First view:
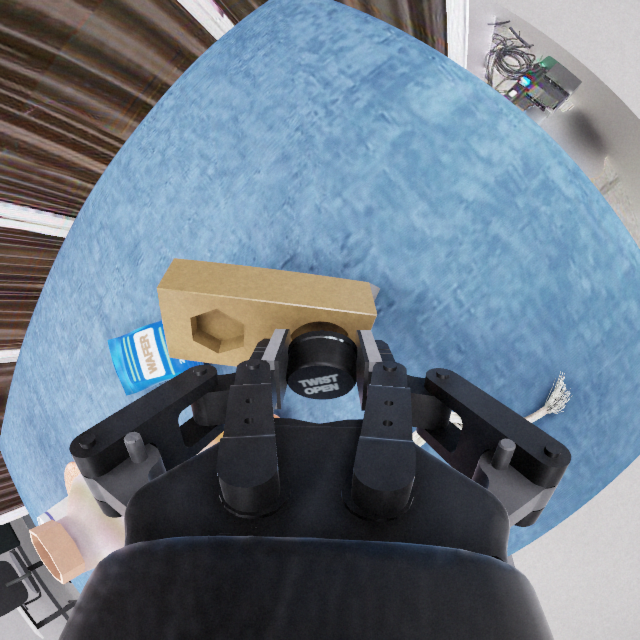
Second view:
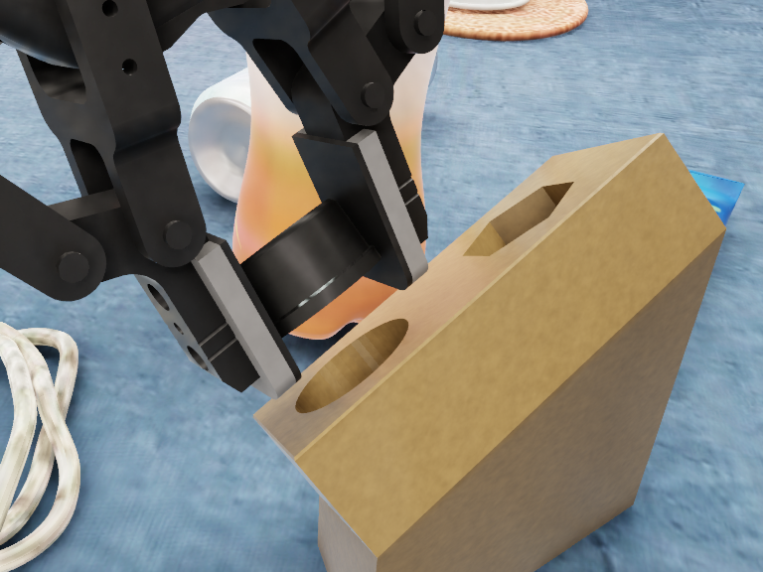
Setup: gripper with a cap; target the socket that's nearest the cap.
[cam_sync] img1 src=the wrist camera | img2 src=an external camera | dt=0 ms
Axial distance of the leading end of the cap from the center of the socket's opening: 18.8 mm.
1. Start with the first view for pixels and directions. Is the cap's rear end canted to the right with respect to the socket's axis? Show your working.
Leading end at [322, 353]
10 mm back along its center line: [322, 370]
If it were straight, that would be at [323, 369]
The difference has a component of 1.4 px to the left
At about 2.23 px/mm, that's 1.4 / 2.23 = 0.6 mm
Its rear end leans asin(0.6 / 10) = 3° that way, so its leading end points to the right
Answer: No
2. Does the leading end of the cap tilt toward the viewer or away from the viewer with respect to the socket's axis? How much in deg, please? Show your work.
Leading end at [322, 353]
10 mm back along its center line: [322, 370]
If it were straight, that would be at [323, 369]
The difference has a component of 1.5 px away from the viewer
At about 1.41 px/mm, that's 1.5 / 1.41 = 1.1 mm
Its rear end leans asin(1.1 / 10) = 6° that way, so its leading end points toward the viewer
Answer: 6° toward
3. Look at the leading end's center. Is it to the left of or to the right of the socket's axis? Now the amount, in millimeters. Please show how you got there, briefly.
Leading end at [322, 353], socket at [319, 344]
Gap along the axis ≈ 18.8 mm
Pushed straight in, it lands at [321, 325]
Its miss has a component of 2.8 px to the right
Scale that way ≈ 1.91 px/mm
Offset = 2.8 / 1.91 = 1.5 mm
Answer: 1.5 mm right
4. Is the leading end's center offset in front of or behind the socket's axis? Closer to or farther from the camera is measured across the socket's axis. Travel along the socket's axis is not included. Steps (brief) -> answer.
The first view: leading end at [322, 353], socket at [319, 344]
The second view: leading end at [321, 302], socket at [351, 364]
Let g be the gap along the axis, d the offset away from the first view's camera, and s the offset to the right in the first view
s ≈ 1.5 mm
In the first view it looks 4.0 mm out along the axis: 0.72 g + 0.69 d = 4.0
In the second view it looks 14.6 mm out along the axis: 0.96 g + 0.25 d - 0.09 s = 14.6
Solving: g = 19.0 mm, d = -14.0 mm
Answer: In front
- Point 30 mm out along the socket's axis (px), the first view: [321, 389]
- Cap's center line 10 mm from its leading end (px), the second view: [293, 265]
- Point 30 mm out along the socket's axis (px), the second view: [271, 266]
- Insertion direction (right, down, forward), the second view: [0.60, 0.77, 0.22]
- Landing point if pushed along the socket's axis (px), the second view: [373, 367]
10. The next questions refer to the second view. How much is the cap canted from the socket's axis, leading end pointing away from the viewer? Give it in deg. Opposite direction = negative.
-7
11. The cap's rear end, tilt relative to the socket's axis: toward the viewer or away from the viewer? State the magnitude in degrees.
7° away
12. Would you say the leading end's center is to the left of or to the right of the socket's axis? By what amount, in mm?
3.5 mm right
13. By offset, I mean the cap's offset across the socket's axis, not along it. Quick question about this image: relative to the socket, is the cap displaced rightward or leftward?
It's displaced rightward.
